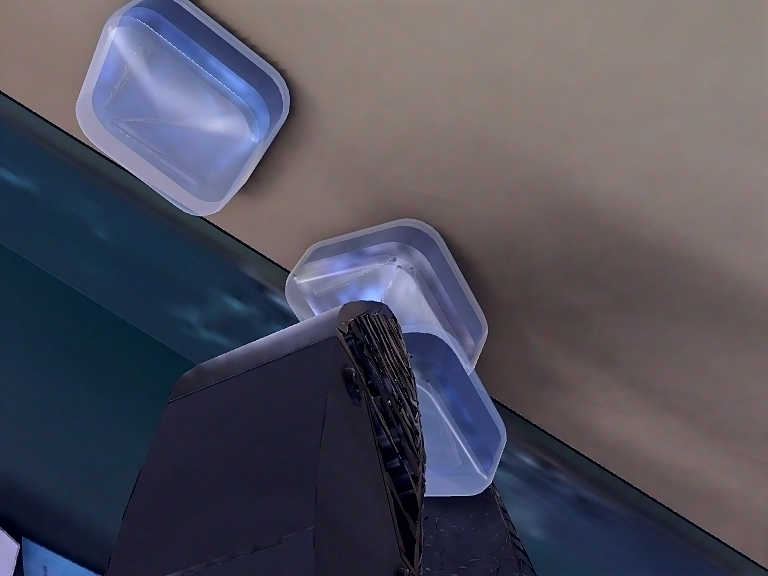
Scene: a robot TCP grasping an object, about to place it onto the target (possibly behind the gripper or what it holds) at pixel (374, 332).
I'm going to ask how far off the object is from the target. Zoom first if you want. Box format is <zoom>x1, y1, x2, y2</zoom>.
<zoom>180, 110, 620, 550</zoom>
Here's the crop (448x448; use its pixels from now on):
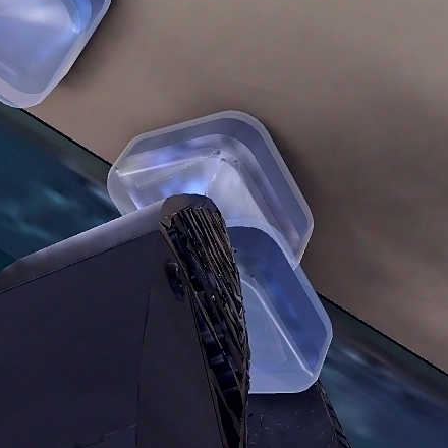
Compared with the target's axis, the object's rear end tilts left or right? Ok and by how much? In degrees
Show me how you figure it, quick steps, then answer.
Leading end at [234, 284]
10 mm back along its center line: [217, 320]
If it were straight, that would be at [217, 320]
The difference has a component of 0.3 px left
At about 5.12 px/mm, that's 0.3 / 5.12 = 0.1 mm
Its rear end leans asin(0.1 / 10) = 1° that way, so its leading end points right
So: left, 1°
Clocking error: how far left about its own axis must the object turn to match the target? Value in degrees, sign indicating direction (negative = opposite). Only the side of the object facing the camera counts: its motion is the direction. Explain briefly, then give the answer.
Across its leading end, its midline runs from [167, 291] to [310, 277]
Matched to the target, that would run from [168, 292] to [309, 275]
So it's rolled about 1° right
So: 1
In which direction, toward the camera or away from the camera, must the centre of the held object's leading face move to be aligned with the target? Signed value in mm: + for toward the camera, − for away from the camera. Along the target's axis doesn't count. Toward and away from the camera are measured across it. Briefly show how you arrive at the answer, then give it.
Leading end at [234, 284], target at [197, 226]
Gap along the axis ≈ 5.9 mm
Pushed straight on, it lands at [244, 264]
Its miss has a component of 11.9 px away from the camera
Scale that way ≈ 3.17 px/mm
Offset = 11.9 / 3.17 = 3.8 mm
So: 3.8
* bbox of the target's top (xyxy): [91, 143, 306, 295]
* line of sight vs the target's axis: 48°
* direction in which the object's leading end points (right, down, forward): [0.37, -0.62, 0.69]
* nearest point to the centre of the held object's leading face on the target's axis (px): [187, 246]
